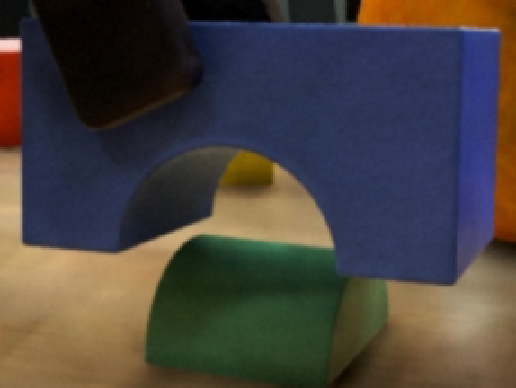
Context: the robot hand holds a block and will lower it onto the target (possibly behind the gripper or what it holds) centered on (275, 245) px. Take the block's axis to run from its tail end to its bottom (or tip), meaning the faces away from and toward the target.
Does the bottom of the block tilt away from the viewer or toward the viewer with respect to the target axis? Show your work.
If it were straight, the block would be seen about 74° from end-on
It's seen about 78° from end-on
Its tail end leans 78 - 74 = 4° away from the viewer, so its bottom points toward the viewer
Final answer: Toward
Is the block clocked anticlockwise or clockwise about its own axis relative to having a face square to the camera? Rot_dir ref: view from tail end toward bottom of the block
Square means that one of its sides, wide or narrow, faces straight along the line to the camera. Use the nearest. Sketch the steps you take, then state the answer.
Across its bottom, its midline runs from (80, 226) to (476, 261)
Square to the camera, that would run from (48, 242) to (475, 243)
So it's rolled about 22° clockwise
Final answer: Clockwise
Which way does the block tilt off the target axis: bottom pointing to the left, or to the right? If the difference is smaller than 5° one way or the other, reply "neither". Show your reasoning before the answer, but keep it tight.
Bottom at (266, 243)
30 mm back along its center line: (269, 73)
If it were straight, that would be at (265, 73)
The difference has a component of 3.1 px to the right
At about 5.83 px/mm, that's 3.1 / 5.83 = 0.5 mm
Its tail end leans asin(0.5 / 30) = 1° that way, so its bottom points to the left
Final answer: neither
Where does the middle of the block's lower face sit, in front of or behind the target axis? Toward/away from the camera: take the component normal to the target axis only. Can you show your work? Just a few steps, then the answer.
Bottom at (266, 243), target at (275, 245)
Gap along the axis ≈ 4.6 mm
Pushed straight on, it lands at (266, 268)
Its miss has a component of 23.0 px toward the viewer
Scale that way ≈ 1.55 px/mm
Offset = 23.0 / 1.55 = 14.8 mm
Final answer: In front
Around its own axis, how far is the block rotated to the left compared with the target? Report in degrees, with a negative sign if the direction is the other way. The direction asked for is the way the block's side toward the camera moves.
-1
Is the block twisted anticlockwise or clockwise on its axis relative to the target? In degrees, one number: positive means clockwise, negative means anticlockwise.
-1
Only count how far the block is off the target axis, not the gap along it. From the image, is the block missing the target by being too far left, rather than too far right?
Yes
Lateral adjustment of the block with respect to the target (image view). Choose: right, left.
Right
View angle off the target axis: 74°
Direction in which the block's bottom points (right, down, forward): [-0.02, 1.00, 0.09]
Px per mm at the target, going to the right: 5.2
